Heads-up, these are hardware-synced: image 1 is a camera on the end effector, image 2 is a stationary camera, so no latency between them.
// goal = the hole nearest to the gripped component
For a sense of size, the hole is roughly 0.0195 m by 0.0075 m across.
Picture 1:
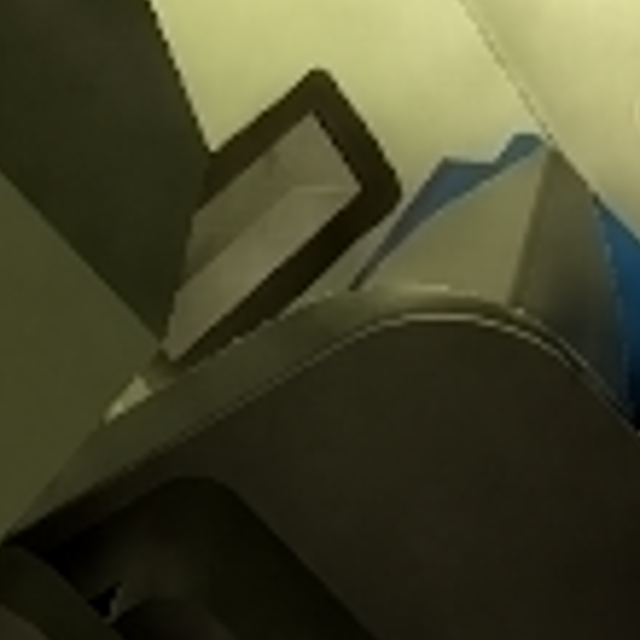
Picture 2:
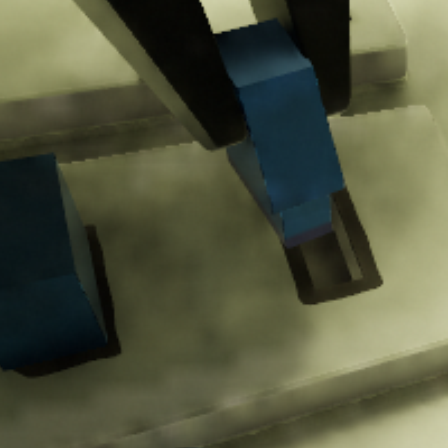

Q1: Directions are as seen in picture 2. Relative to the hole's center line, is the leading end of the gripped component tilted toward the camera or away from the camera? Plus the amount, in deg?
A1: 0°
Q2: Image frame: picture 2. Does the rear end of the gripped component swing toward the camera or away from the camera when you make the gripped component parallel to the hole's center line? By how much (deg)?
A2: 0°
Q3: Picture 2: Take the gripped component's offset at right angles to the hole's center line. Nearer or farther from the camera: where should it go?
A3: farther
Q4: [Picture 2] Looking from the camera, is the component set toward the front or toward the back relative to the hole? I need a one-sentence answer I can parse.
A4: It is set toward the front.
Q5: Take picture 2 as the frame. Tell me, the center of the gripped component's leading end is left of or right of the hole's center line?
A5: left
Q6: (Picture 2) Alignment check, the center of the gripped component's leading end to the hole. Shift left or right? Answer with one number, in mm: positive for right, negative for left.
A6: 5.3
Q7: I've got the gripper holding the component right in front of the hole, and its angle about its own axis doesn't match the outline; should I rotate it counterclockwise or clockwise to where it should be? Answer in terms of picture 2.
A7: Rotate it 12° clockwise.
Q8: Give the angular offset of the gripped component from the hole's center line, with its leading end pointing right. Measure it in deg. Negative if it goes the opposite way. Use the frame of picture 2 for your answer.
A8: 0
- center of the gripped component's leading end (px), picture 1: (397, 295)
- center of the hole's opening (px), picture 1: (246, 234)
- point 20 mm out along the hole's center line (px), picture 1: (392, 249)
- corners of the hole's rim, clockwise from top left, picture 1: (117, 280), (314, 107), (369, 191), (175, 367)
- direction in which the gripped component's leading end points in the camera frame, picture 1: [-0.50, 0.12, 0.86]
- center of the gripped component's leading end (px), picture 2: (279, 195)
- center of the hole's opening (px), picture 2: (322, 235)
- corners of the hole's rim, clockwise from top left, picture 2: (282, 195), (330, 186), (365, 277), (314, 290)
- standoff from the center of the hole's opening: 13.0 mm
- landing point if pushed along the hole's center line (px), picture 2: (287, 251)
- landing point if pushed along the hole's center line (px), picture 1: (303, 284)
